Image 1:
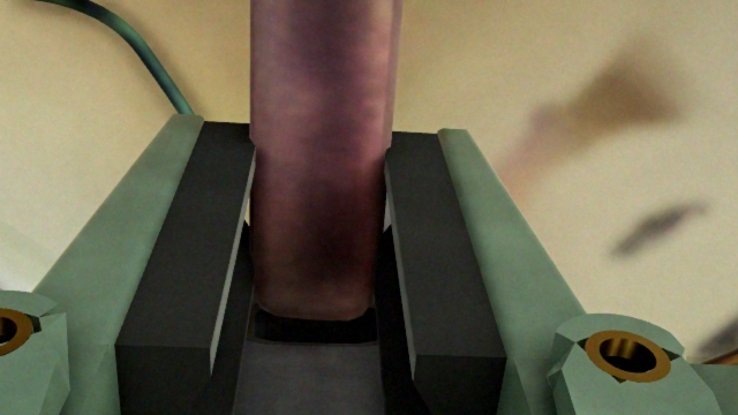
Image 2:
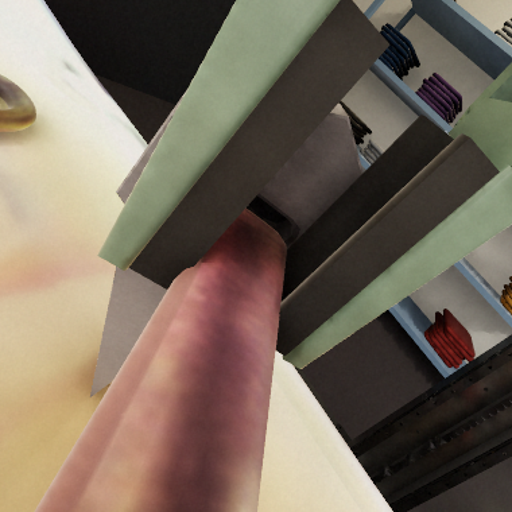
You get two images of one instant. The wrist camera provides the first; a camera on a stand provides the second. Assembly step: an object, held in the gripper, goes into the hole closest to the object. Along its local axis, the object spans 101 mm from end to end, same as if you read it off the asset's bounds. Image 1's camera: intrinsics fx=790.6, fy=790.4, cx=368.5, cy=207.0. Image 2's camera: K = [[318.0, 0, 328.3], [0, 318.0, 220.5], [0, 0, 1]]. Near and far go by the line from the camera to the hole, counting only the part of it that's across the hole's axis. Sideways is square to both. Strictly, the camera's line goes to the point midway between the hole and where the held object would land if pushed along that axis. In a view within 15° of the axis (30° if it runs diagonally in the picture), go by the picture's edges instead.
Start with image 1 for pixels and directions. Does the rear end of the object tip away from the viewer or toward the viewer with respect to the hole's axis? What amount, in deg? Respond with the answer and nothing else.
0°
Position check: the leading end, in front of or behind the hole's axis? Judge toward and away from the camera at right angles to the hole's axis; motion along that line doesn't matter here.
Behind
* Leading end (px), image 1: [317, 311]
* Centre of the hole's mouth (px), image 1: [319, 323]
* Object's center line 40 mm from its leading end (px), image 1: [327, 42]
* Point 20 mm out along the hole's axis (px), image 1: [324, 198]
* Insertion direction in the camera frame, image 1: [-0.06, 0.90, 0.44]
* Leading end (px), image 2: [250, 225]
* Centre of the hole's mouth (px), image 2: [256, 217]
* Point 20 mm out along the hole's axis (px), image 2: [241, 265]
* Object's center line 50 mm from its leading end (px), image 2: [179, 448]
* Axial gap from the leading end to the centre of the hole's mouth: 0.0003 m
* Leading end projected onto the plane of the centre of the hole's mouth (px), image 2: [251, 225]
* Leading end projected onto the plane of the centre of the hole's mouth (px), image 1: [317, 312]
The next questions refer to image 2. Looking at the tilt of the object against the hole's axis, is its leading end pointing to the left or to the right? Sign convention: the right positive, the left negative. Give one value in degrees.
0
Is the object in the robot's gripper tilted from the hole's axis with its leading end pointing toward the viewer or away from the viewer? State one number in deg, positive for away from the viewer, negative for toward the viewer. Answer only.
0
